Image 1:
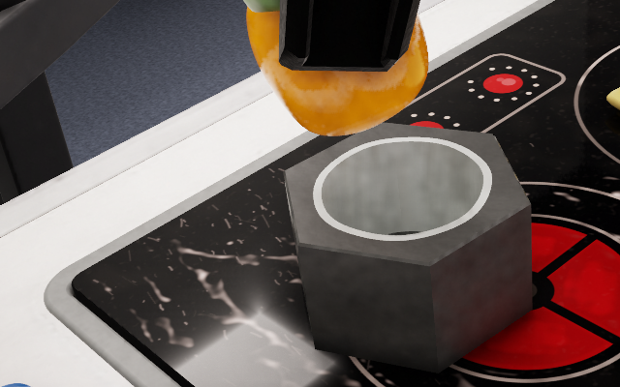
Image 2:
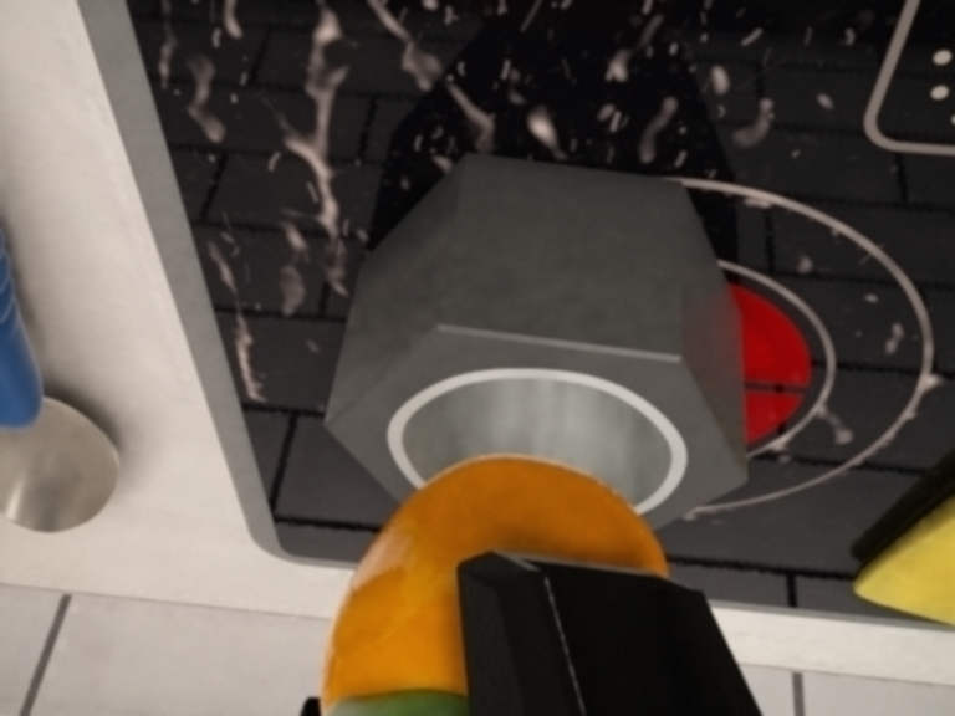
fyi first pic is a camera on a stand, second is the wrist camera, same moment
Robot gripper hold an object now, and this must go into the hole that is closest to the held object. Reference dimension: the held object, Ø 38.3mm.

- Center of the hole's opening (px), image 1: (401, 185)
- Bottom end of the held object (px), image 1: (366, 102)
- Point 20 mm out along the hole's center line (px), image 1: (394, 113)
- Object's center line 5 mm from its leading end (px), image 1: (359, 85)
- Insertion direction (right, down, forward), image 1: [0.13, 0.82, 0.56]
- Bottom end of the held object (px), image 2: (541, 531)
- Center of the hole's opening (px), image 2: (535, 456)
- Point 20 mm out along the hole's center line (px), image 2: (523, 580)
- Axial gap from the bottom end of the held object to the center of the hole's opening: 18 mm
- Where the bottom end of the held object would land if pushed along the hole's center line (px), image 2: (551, 414)
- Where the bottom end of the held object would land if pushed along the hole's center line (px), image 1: (373, 165)
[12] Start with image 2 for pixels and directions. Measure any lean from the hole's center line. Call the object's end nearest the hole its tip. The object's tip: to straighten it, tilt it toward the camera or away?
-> Toward, by 11°.
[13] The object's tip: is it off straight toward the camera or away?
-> Away, by 11°.
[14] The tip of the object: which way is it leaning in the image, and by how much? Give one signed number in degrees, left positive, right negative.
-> -11°
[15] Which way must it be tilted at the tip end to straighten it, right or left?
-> left
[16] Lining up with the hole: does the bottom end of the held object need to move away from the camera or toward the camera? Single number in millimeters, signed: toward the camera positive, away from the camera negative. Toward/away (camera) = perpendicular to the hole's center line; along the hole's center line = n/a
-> -11
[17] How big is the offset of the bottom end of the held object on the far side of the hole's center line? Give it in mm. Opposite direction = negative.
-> -11
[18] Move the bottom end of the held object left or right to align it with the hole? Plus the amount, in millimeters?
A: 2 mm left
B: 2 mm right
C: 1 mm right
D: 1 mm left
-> A
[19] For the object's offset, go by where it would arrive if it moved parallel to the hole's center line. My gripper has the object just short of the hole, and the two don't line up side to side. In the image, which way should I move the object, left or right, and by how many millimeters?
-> Left, 2 mm
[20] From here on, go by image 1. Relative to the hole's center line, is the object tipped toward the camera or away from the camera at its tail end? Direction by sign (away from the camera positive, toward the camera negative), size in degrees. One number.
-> 1
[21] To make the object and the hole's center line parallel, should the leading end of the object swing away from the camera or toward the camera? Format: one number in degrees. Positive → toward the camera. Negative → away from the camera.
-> -1
